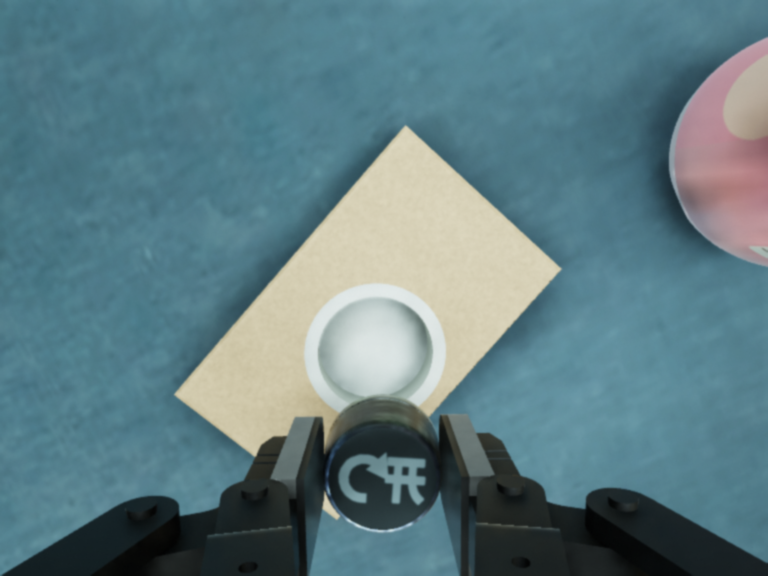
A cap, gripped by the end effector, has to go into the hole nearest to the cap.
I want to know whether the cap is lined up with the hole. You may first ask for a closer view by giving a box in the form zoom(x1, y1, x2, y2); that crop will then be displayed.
zoom(190, 126, 640, 576)
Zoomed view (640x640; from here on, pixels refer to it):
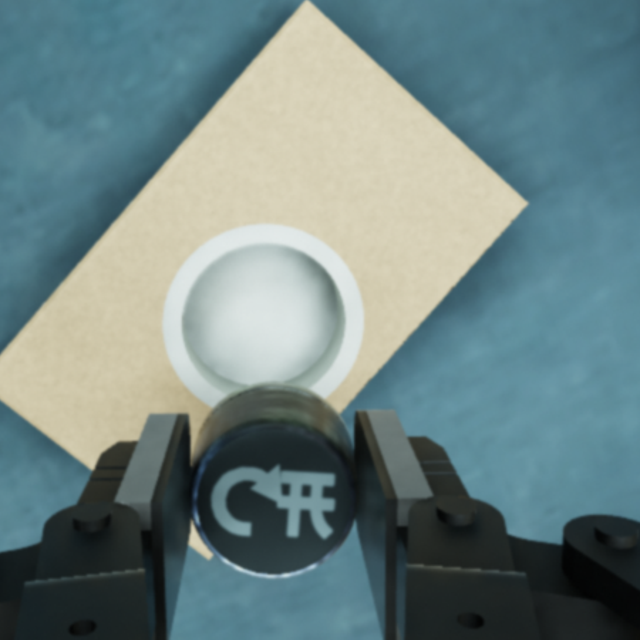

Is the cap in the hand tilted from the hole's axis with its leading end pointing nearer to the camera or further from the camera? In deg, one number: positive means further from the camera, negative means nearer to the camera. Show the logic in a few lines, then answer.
Leading end at (273, 457)
10 mm back along its center line: (273, 480)
If it were straight, that would be at (277, 480)
The difference has a component of 0.9 px nearer to the camera
At about 5.23 px/mm, that's 0.9 / 5.23 = 0.2 mm
Its back end leans asin(0.2 / 10) = 1° that way, so its leading end points further from the camera
=> 1

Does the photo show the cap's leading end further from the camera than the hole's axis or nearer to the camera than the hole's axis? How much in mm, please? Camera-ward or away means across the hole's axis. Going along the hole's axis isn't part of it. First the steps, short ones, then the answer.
Leading end at (273, 457), hole at (264, 323)
Gap along the axis ≈ 22.8 mm
Pushed straight in, it lands at (265, 415)
Its miss has a component of 89.4 px further from the camera
Scale that way ≈ 4.46 px/mm
Offset = 89.4 / 4.46 = 20.0 mm
=> 20.0 mm further

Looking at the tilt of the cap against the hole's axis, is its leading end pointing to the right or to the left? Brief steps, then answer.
Leading end at (273, 457)
10 mm back along its center line: (273, 480)
If it were straight, that would be at (277, 480)
The difference has a component of 4.4 px to the left
At about 5.56 px/mm, that's 4.4 / 5.56 = 0.8 mm
Its back end leans asin(0.8 / 10) = 5° that way, so its leading end points to the right
=> Right

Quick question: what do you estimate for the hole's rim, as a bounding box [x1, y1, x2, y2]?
[181, 242, 345, 402]

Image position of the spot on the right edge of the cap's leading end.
(352, 442)

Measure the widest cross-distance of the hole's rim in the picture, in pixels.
164

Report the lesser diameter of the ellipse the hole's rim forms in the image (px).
158

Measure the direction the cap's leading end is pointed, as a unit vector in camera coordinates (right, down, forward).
[0.00, -0.15, 0.99]

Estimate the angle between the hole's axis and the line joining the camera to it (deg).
15
